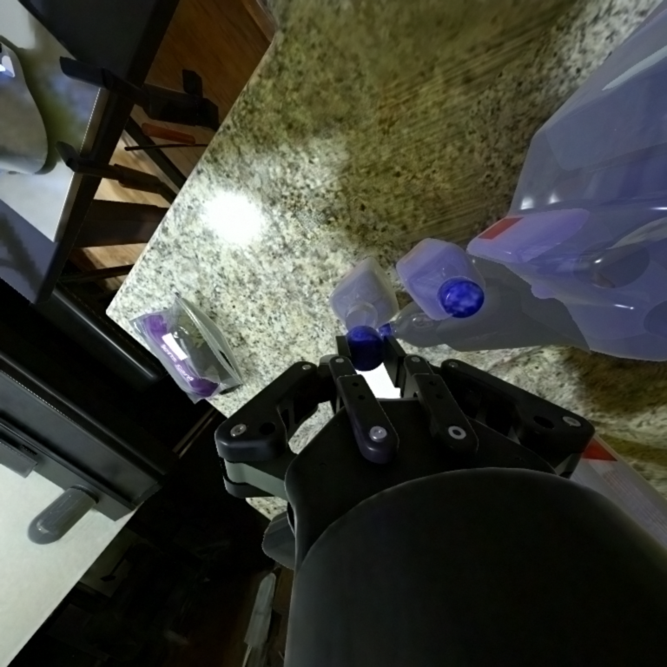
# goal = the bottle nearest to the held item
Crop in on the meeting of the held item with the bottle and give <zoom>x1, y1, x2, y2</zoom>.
<zoom>310, 290, 410, 390</zoom>
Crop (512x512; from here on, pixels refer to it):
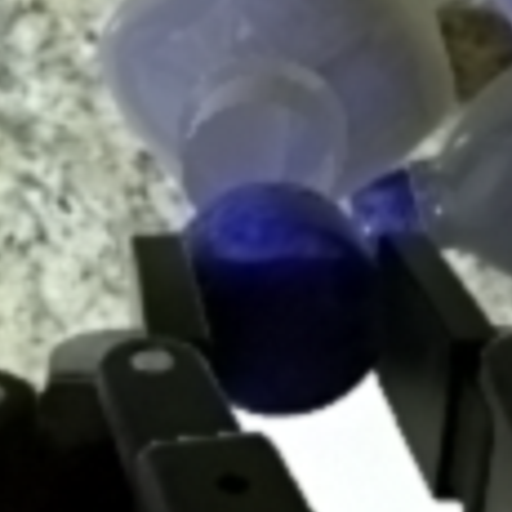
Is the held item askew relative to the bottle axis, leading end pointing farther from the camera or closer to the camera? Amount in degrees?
farther, 2.8 degrees
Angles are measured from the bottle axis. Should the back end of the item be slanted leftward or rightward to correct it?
It should be slanted leftward.
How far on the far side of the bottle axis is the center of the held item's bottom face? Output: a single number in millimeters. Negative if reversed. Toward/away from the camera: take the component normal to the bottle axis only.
5.2
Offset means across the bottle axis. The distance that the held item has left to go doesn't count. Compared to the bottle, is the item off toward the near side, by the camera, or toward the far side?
Toward the far side, 5.2 mm.
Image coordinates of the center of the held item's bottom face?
(267, 274)
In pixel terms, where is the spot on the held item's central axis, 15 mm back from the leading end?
(282, 320)
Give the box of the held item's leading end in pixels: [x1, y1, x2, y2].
[167, 180, 367, 362]
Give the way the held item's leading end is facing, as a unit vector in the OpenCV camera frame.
[-0.03, -0.39, 0.92]
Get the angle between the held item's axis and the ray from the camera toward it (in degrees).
26.9 degrees
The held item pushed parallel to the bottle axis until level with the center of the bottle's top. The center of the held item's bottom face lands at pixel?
(274, 203)
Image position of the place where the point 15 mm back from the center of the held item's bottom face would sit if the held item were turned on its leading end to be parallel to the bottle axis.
(262, 323)
